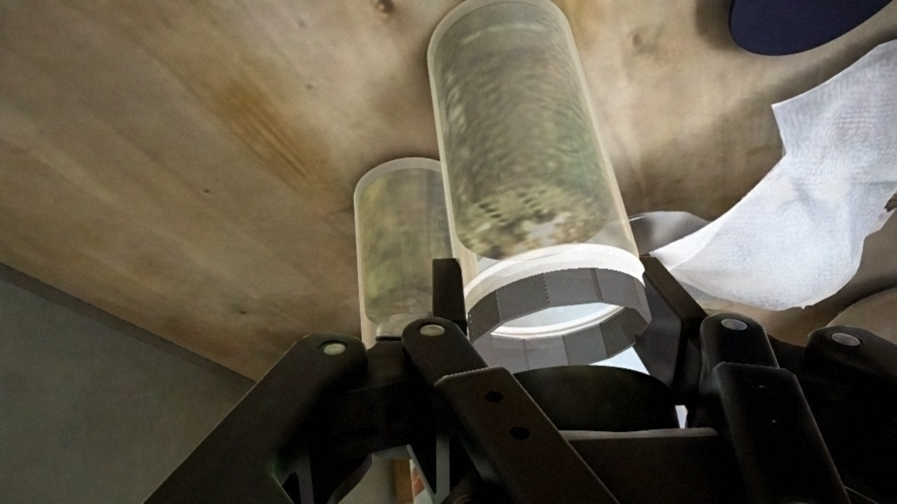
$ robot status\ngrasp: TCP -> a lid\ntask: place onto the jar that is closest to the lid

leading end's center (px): (559, 411)
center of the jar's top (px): (561, 342)
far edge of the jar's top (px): (566, 371)
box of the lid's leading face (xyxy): [450, 364, 673, 447]
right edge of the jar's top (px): (652, 323)
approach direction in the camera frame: [-0.13, -0.85, 0.51]
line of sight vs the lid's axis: 69.5°
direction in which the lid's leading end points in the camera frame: [-0.03, -0.82, 0.57]
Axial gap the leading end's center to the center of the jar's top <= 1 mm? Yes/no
no
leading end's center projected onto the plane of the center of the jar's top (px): (545, 345)
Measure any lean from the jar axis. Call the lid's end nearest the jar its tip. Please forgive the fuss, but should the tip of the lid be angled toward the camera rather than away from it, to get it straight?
Yes
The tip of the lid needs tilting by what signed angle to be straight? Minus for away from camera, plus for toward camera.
+5.4°
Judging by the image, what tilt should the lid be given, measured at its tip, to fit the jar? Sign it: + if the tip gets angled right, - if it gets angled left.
-4.6°
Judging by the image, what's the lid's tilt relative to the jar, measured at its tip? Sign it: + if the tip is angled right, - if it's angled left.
4.6°
